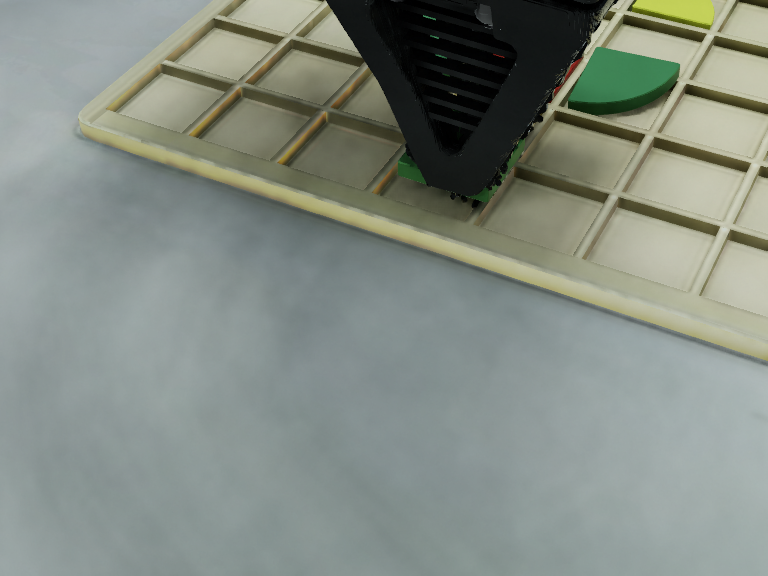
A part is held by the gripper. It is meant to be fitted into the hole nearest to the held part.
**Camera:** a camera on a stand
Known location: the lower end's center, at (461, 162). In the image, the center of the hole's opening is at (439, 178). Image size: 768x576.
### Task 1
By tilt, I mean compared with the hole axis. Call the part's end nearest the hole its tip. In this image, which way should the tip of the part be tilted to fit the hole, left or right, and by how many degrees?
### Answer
Right, 2 degrees
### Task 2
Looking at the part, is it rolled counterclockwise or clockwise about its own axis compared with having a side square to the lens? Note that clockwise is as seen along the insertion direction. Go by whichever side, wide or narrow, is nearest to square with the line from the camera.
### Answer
Clockwise
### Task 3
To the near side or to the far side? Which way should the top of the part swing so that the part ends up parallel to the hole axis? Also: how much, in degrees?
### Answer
0°
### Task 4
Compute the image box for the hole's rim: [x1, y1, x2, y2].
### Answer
[370, 138, 507, 222]
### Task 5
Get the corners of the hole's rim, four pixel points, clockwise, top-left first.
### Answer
(416, 138), (507, 164), (464, 222), (370, 193)
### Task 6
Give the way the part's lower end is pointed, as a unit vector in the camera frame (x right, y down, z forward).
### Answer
[0.00, 0.73, 0.68]
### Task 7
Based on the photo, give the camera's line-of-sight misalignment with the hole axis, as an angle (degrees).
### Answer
52°
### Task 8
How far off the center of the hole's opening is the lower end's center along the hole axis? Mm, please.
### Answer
5 mm
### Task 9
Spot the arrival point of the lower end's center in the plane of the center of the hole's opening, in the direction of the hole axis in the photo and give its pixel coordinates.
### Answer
(461, 177)
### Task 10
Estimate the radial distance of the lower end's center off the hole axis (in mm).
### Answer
6 mm
